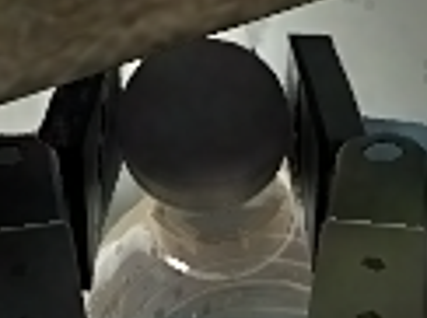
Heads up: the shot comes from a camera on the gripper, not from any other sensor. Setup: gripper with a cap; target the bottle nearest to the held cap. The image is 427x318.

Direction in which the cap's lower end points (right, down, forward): [-0.03, 0.43, 0.90]
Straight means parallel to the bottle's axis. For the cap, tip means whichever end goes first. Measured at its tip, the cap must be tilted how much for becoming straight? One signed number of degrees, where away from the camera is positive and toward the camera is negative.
-14°
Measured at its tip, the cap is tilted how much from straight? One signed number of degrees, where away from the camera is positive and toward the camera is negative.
+14°
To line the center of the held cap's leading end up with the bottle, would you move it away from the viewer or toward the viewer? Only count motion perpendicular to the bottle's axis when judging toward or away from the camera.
Toward
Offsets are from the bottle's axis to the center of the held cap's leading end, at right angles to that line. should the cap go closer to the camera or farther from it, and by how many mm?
closer to the camera, 2.8 mm
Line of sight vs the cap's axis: 22°
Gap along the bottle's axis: 9.6 mm
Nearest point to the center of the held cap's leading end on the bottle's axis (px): (210, 148)
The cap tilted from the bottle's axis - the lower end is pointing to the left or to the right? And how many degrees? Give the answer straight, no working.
3° left
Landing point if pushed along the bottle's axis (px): (210, 169)
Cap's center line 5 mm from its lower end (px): (203, 122)
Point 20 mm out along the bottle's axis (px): (203, 108)
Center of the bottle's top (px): (216, 182)
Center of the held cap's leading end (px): (204, 134)
